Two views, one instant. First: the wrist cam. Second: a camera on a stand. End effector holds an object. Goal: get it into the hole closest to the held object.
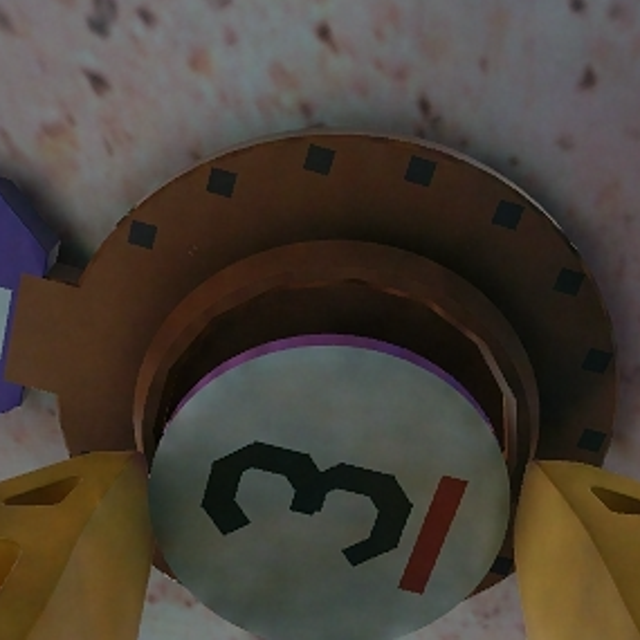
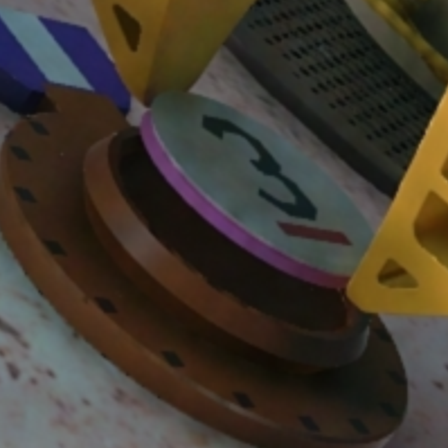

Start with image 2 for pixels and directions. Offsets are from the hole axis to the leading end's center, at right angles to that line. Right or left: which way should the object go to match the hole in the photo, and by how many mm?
Right, 1.4 mm

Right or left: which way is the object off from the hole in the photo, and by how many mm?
Left, 1.4 mm

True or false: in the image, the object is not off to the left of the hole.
False

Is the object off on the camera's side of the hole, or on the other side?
the camera's side
